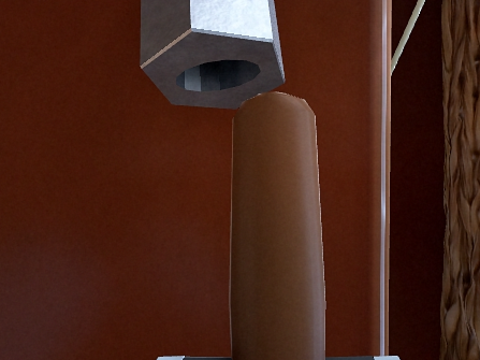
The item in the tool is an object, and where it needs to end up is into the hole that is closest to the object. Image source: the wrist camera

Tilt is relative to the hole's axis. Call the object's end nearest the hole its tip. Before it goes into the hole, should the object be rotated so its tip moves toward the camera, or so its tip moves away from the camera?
It should be rotated so its tip moves away from the camera.
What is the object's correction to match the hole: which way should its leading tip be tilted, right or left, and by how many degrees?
Left, 5 degrees
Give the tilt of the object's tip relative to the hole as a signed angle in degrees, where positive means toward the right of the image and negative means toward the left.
+5°
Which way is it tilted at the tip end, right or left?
right
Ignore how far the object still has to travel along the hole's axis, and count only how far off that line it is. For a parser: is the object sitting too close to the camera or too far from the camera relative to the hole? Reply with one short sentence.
It is too close to the camera.
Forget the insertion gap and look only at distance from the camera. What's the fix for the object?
Move it away from the camera.
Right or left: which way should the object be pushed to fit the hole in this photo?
It should be pushed to the left.
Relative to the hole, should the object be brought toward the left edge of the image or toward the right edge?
It should be brought toward the left edge.
